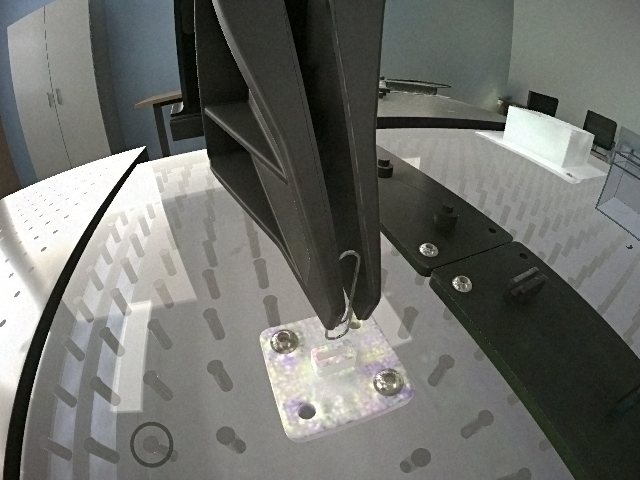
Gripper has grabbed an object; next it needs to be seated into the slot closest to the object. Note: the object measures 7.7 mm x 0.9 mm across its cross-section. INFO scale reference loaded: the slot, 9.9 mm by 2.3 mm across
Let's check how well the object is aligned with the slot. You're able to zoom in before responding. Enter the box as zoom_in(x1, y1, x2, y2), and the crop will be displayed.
zoom_in(260, 270, 380, 390)
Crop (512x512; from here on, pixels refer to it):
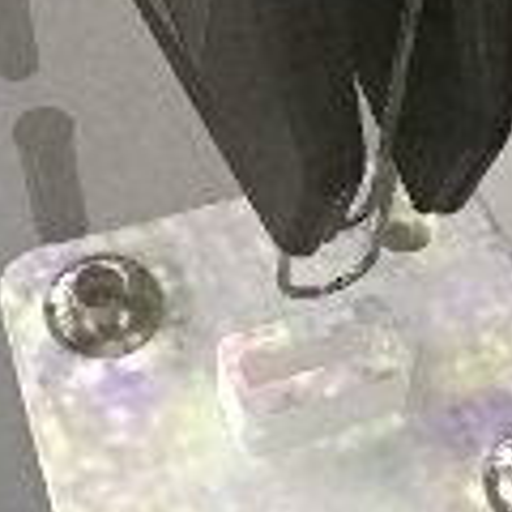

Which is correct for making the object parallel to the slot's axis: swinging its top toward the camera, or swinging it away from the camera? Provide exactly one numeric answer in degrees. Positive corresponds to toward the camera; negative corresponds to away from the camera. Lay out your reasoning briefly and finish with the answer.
Bottom at [324, 293]
20 mm back along its center line: [355, 112]
If it were straight, that would be at [335, 99]
The difference has a component of 11.1 px toward the camera
At about 12.54 px/mm, that's 11.1 / 12.54 = 0.9 mm
Its top leans asin(0.9 / 20) = 3° that way, so its bottom points away from the camera
Final answer: -3

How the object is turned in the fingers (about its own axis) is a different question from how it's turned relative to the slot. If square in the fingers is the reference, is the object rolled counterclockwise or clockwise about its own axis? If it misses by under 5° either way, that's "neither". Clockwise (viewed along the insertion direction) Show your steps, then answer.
Across its bottom, its midline runs from [286, 304] to [361, 281]
Square in the fingers, that would run from [285, 304] to [361, 281]
So it's rolled about 0°
Final answer: neither

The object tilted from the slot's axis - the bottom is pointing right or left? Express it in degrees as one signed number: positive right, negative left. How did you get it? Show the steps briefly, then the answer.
Bottom at [324, 293]
20 mm back along its center line: [355, 112]
If it were straight, that would be at [335, 99]
The difference has a component of 20.3 px right
At about 17.28 px/mm, that's 20.3 / 17.28 = 1.2 mm
Its top leans asin(1.2 / 20) = 3° that way, so its bottom points left
Final answer: -3

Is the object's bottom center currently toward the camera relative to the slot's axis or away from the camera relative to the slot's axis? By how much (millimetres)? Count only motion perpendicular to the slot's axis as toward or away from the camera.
Away, 4.7 mm

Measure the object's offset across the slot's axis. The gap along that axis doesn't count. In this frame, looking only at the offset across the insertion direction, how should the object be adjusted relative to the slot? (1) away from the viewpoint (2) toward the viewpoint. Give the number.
2

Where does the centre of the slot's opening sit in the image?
[314, 353]

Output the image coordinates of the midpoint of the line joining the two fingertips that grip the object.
[408, 193]

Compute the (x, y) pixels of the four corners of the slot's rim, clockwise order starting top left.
[241, 360], [375, 320], [387, 345], [251, 387]

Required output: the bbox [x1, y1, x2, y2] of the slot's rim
[241, 320, 387, 387]

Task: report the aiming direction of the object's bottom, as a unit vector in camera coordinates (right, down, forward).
[-0.05, 0.78, 0.62]

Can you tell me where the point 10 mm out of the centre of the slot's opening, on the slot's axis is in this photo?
[319, 270]

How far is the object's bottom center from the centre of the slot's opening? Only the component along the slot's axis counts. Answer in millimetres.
0.7 mm

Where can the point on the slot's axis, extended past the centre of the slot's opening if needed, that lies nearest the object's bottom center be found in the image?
[315, 348]

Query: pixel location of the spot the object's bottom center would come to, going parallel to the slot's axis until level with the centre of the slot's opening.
[323, 298]
